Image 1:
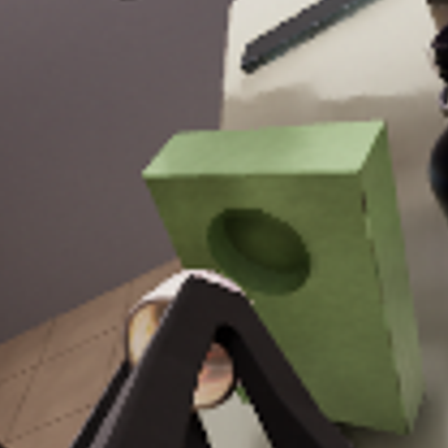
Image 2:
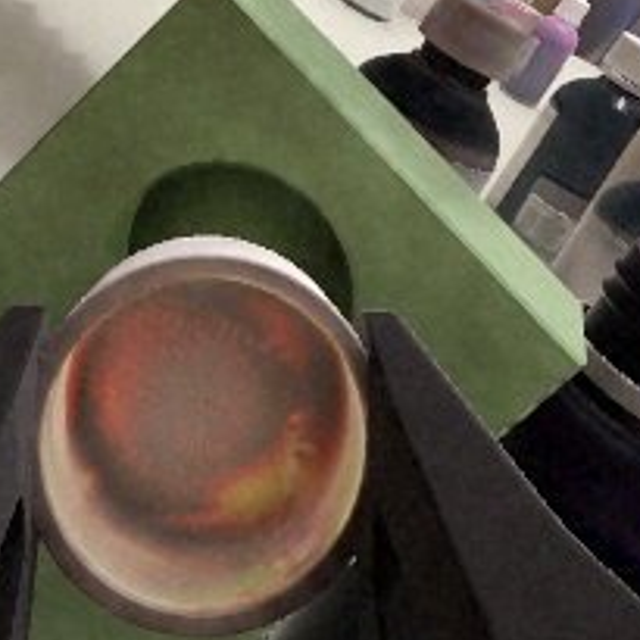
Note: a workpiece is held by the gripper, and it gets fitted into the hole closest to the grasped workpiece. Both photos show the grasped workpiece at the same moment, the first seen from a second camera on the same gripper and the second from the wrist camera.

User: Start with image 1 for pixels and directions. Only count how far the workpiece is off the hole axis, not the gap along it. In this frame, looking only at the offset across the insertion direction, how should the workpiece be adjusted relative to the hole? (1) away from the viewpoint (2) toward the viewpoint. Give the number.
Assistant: 1

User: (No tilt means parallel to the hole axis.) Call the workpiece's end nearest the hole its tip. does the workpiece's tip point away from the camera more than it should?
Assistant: yes

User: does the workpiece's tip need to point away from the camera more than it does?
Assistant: no
